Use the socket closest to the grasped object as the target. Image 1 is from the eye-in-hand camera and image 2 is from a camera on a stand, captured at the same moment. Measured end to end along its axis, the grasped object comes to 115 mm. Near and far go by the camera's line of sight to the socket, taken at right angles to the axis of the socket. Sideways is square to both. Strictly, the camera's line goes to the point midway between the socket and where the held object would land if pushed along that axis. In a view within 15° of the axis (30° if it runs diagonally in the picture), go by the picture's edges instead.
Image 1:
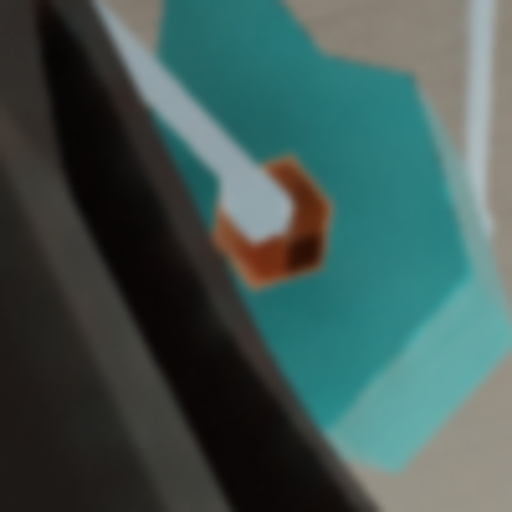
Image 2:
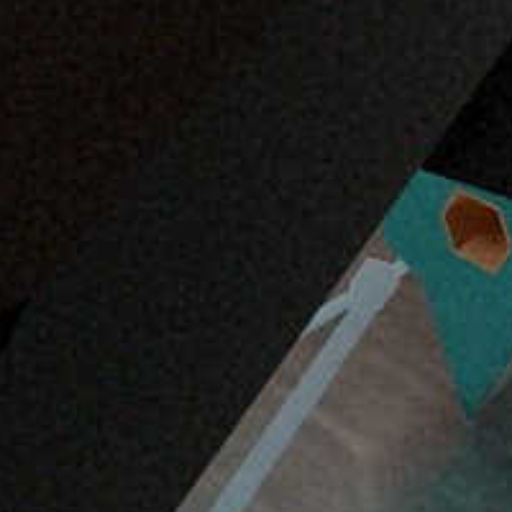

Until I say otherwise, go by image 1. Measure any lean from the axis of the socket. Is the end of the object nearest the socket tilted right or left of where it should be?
right
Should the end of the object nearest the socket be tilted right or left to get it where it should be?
left
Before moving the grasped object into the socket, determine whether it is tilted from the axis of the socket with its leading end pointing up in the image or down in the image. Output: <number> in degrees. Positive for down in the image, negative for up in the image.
13
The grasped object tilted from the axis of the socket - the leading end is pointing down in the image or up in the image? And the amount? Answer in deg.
13 degrees down
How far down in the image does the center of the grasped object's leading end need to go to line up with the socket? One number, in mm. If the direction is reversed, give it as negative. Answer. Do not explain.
-2
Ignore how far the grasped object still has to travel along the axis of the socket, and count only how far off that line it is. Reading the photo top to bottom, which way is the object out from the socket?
Toward the bottom
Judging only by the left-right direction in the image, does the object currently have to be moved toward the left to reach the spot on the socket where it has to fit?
Yes
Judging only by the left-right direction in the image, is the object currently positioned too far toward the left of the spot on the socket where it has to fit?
No
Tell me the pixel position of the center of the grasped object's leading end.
[271, 219]
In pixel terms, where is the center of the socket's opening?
[271, 222]
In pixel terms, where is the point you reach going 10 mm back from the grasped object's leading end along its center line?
[217, 163]
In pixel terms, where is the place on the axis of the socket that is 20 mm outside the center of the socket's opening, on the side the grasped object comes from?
[219, 170]
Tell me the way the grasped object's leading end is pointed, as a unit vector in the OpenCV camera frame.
[0.41, 0.57, 0.71]
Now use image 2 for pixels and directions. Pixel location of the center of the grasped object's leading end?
[387, 264]
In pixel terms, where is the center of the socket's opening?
[476, 231]
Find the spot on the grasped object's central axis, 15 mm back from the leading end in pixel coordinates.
[309, 376]
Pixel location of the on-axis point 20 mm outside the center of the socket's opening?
[357, 326]
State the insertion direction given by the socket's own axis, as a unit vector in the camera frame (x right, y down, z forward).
[0.54, -0.45, 0.71]
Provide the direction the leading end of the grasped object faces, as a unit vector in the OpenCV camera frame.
[0.42, -0.70, 0.57]
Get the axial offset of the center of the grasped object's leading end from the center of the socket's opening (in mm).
13
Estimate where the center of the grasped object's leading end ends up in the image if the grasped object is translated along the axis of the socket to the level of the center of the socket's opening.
[464, 204]
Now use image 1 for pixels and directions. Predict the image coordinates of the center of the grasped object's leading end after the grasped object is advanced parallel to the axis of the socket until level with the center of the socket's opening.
[303, 250]
